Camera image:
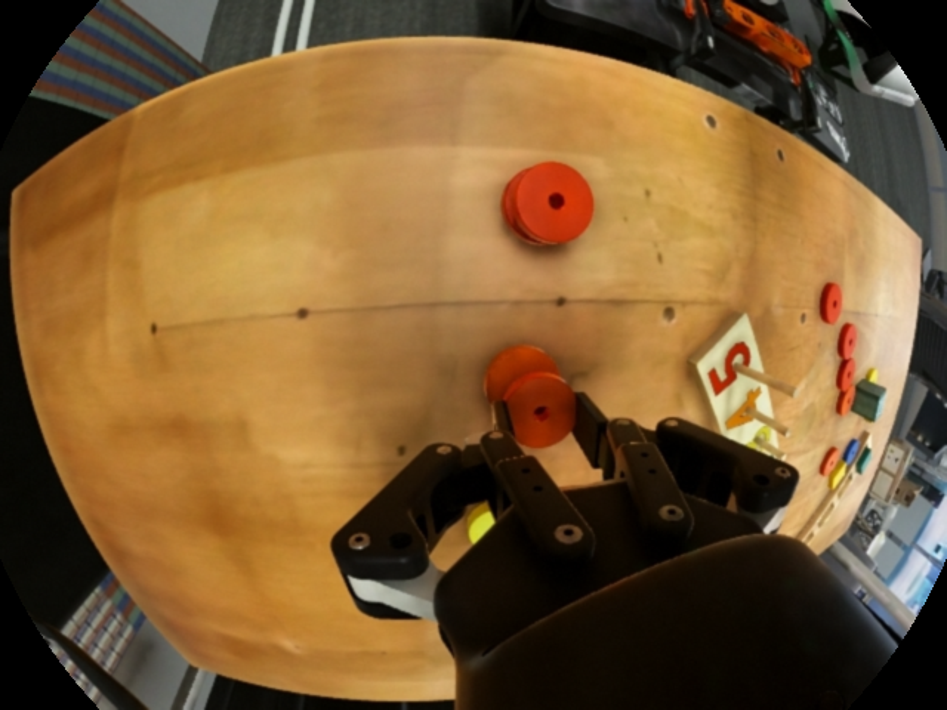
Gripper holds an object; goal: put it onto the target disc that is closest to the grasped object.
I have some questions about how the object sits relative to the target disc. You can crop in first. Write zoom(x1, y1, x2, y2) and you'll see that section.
zoom(450, 300, 610, 460)
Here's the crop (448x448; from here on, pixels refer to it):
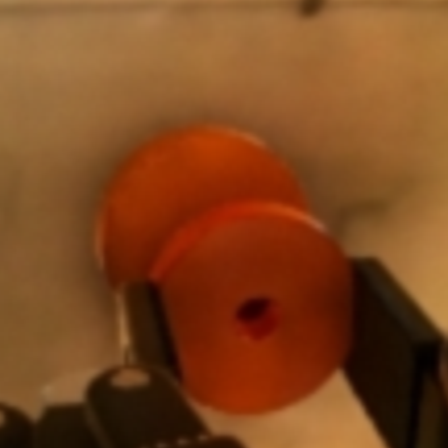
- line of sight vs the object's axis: 23.0 degrees
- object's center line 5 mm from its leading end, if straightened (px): (256, 312)
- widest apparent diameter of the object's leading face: 208 px
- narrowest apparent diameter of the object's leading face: 189 px

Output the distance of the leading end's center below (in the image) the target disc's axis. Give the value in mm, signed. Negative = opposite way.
9.5

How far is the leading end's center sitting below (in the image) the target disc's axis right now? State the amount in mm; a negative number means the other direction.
9.5

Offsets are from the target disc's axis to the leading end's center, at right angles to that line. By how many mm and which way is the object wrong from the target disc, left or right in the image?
6.0 mm right

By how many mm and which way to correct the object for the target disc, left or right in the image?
6.0 mm left
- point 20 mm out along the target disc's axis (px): (242, 285)
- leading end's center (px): (247, 300)
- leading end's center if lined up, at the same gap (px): (217, 251)
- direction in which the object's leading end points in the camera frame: [-0.02, -0.20, 0.98]

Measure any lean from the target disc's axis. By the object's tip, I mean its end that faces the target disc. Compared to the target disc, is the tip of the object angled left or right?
Right.

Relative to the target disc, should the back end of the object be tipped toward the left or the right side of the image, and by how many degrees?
Toward the right side, 6.2 degrees
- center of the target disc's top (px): (209, 241)
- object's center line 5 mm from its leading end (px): (253, 310)
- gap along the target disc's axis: 5.0 mm

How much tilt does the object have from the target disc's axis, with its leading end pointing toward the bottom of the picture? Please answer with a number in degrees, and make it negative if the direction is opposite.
3.7
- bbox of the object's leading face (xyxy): [144, 199, 347, 394]
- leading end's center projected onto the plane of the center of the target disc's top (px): (239, 289)
